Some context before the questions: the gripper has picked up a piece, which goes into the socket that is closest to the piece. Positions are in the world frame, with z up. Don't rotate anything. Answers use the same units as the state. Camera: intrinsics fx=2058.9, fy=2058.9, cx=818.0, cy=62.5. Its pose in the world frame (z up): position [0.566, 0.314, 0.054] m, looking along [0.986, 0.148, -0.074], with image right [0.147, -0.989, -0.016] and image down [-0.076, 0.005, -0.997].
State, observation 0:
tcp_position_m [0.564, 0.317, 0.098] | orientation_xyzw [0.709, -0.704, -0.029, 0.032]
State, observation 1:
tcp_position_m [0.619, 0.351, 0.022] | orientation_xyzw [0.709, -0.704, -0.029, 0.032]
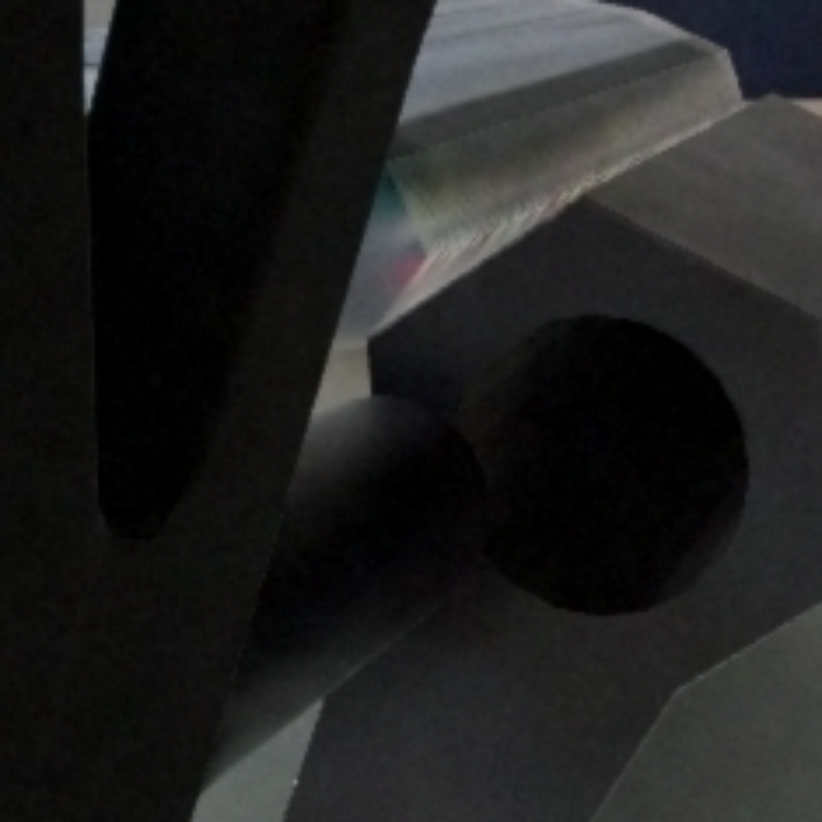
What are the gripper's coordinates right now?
[0.619, 0.351, 0.022]

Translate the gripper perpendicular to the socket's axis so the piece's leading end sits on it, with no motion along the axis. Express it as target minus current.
[0.000, -0.011, 0.002]
